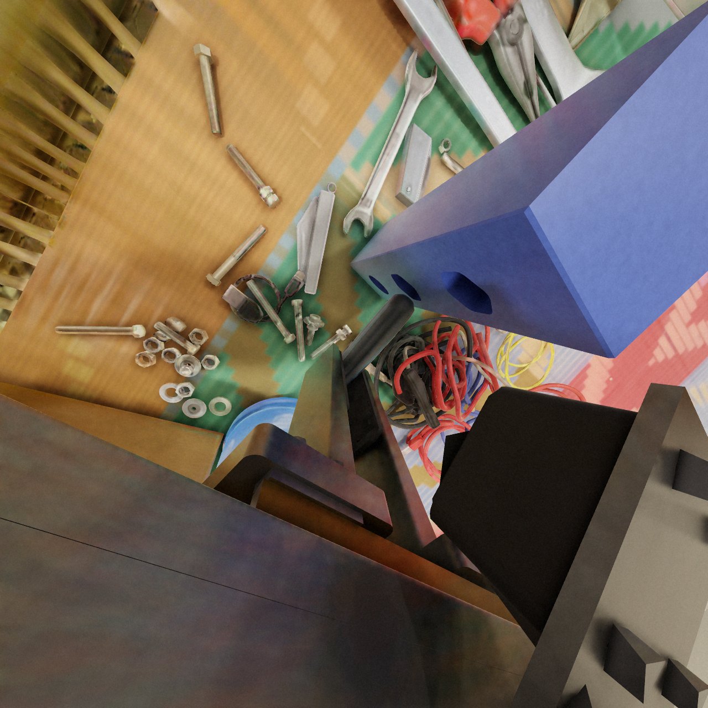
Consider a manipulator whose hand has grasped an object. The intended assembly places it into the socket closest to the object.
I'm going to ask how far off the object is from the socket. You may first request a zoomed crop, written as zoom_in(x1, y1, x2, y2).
zoom_in(360, 280, 500, 420)
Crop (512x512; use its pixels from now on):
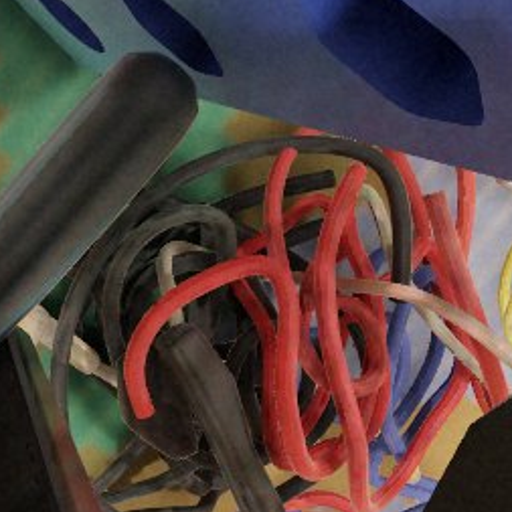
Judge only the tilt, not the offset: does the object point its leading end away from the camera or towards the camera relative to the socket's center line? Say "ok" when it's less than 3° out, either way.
ok
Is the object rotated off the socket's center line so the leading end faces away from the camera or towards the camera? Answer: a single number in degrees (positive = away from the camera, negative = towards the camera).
2
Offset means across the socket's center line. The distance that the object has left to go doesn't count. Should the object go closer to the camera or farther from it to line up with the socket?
Farther
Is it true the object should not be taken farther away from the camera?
No
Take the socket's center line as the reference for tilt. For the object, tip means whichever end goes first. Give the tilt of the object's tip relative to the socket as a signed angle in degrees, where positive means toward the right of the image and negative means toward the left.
-2°
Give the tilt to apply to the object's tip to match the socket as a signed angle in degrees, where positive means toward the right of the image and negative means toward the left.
+2°
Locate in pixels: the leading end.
x=175, y=67
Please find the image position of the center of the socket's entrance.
x=167, y=28
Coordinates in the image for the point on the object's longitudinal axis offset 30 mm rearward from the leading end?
x=35, y=230
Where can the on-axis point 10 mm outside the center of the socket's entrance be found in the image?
x=119, y=80
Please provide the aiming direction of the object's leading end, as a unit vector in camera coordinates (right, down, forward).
[0.65, -0.76, -0.06]
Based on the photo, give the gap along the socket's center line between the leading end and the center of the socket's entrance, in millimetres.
4 mm
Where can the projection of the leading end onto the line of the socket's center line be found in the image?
x=147, y=50
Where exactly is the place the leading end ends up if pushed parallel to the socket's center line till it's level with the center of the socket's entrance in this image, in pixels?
x=196, y=45
